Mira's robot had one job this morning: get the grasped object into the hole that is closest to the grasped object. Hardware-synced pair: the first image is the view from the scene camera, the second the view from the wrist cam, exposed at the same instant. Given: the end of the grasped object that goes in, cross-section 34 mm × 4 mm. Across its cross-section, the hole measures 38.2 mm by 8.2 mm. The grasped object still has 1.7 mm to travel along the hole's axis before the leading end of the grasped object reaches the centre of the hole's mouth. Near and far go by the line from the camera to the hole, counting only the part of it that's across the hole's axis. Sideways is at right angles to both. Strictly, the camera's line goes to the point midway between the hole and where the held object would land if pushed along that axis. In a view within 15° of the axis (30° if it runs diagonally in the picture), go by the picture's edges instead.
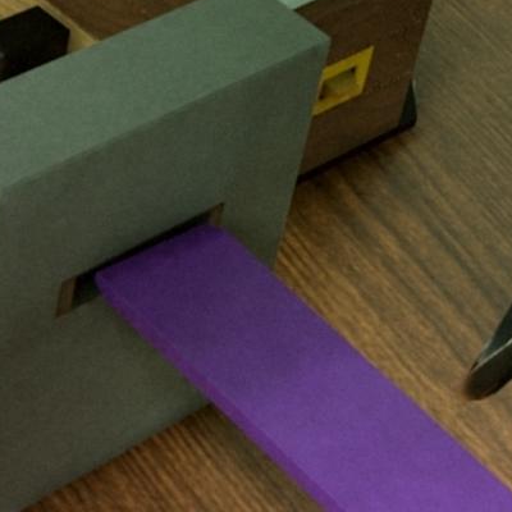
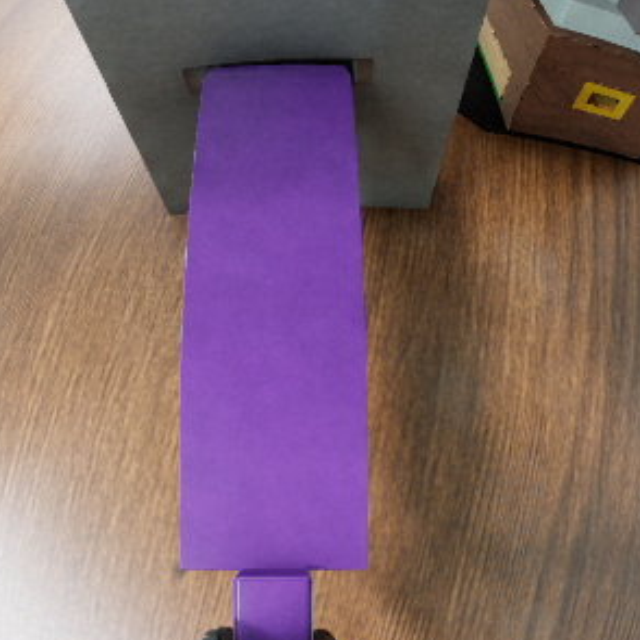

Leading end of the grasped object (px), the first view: (151,249)
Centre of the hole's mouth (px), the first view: (141,258)
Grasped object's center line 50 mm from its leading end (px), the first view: (320,407)
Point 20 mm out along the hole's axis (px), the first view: (209,313)
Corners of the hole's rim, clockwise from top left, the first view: (75,278), (211,210), (204,240), (69,308)
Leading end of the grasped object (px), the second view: (277,66)
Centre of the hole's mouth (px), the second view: (277,73)
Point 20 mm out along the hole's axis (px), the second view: (276,123)
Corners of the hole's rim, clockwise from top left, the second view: (197,69), (357,60), (355,83), (204,91)
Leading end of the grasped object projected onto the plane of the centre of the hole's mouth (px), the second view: (277,63)
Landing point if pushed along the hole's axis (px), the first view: (145,244)
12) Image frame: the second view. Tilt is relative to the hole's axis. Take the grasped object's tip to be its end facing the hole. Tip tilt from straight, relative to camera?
5.0° toward the camera.
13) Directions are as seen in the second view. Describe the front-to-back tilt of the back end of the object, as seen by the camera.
Leaning away from the camera
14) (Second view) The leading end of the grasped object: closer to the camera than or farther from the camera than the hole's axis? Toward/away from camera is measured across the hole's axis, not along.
Closer
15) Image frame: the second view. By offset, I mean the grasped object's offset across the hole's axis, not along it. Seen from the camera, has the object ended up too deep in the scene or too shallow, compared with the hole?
Too shallow
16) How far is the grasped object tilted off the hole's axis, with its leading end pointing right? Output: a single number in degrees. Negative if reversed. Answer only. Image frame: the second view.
-0.4
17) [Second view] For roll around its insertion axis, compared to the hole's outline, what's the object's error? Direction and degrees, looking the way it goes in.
Clockwise 2.9°
